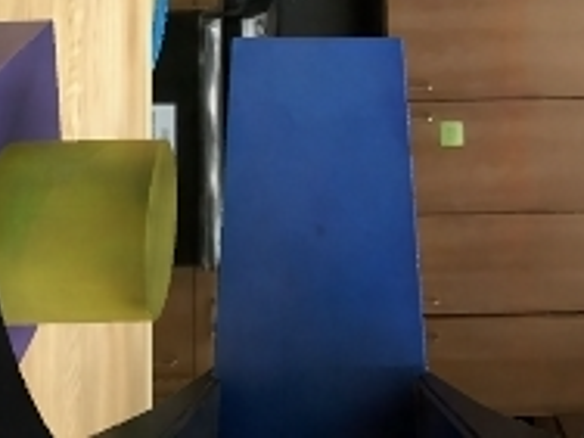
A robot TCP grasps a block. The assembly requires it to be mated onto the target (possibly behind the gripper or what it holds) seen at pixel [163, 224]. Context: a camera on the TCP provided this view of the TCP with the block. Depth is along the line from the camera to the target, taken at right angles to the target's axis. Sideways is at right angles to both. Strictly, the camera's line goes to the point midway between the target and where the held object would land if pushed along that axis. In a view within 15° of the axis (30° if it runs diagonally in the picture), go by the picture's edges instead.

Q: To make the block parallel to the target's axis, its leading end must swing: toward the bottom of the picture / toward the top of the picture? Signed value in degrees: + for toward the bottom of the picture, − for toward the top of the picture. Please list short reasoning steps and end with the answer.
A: Leading end at x=236, y=250
30 mm back along its center line: x=369, y=249
If it were straight, that would be at x=369, y=246
The difference has a component of 2.6 px toward the bottom of the picture
At about 5.03 px/mm, that's 2.6 / 5.03 = 0.5 mm
Its back end leans asin(0.5 / 30) = 1° that way, so its leading end points toward the top of the picture
Answer: 1

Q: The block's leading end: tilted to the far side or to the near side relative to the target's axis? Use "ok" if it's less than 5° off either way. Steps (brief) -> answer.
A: If it were straight, the block would be seen about 84° from end-on
It's seen about 85° from end-on
Its back end leans 85 - 84 = 1° to the far side, so its leading end points to the near side
Answer: ok

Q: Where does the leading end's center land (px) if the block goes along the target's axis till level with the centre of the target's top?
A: x=156, y=252

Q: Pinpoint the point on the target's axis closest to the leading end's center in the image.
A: x=240, y=222
